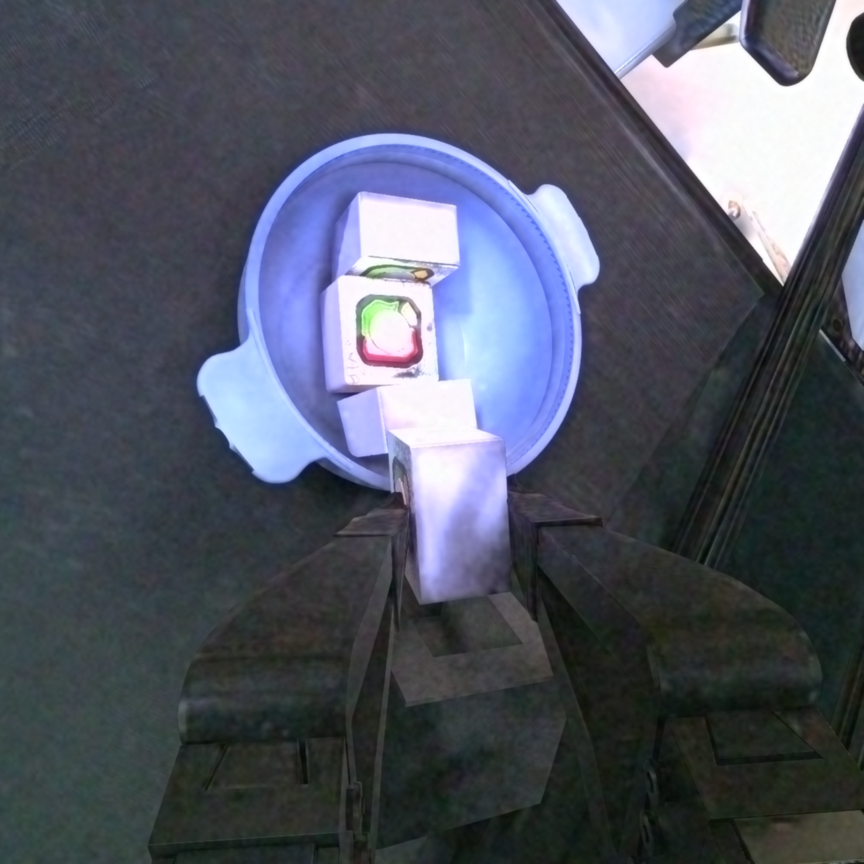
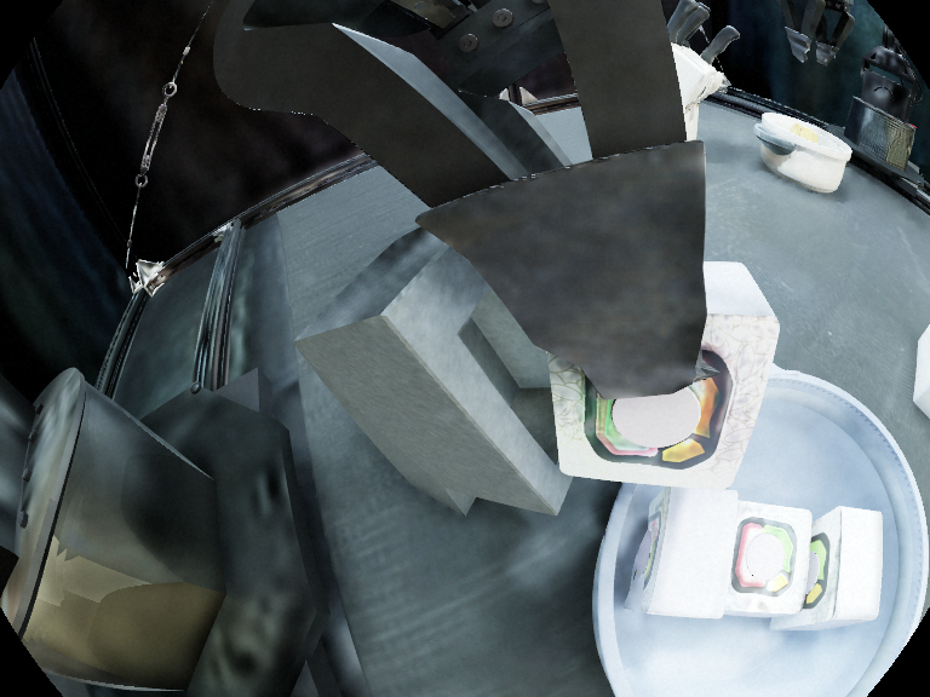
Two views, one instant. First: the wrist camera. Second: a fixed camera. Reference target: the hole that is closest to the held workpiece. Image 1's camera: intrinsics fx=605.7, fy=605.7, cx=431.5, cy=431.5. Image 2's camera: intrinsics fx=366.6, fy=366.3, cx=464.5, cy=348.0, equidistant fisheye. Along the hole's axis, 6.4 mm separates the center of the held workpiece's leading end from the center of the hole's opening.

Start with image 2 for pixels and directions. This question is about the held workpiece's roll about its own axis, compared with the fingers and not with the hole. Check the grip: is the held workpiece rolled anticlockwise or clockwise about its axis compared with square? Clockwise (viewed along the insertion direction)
Anticlockwise

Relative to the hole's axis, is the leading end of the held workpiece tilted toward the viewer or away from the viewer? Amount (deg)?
Toward, 17°

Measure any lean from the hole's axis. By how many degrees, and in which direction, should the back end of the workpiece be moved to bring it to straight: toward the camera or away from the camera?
17°, toward the camera

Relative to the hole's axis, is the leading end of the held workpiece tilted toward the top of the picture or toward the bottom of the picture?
Up

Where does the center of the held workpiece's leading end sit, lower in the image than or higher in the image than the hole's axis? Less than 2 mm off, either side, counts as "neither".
neither

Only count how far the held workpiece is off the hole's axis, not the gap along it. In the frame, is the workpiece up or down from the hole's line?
It's down from the line in the frame.

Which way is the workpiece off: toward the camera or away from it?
Away from the camera, 1 mm.

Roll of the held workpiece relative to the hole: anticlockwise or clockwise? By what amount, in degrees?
Clockwise, 12°

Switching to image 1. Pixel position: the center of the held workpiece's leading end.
[447, 573]

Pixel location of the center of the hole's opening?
[444, 598]

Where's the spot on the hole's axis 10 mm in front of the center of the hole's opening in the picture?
[451, 565]

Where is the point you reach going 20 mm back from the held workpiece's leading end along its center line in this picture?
[443, 498]

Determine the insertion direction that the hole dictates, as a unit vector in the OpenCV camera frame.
[-0.17, 0.93, 0.32]

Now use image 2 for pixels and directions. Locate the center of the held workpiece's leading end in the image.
[566, 372]

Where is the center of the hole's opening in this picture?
[537, 366]

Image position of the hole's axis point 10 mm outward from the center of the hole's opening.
[579, 363]

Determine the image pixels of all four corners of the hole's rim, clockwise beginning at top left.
[513, 254], [587, 385], [555, 467], [455, 335]

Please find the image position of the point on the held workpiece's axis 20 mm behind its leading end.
[664, 377]

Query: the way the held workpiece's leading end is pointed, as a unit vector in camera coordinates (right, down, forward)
[-0.88, -0.03, 0.48]

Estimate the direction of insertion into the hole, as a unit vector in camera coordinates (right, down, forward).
[-0.70, 0.08, 0.71]

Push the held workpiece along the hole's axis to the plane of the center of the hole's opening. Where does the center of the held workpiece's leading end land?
[539, 373]

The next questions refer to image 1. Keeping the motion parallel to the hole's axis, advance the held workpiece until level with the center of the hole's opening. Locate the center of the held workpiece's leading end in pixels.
[443, 594]
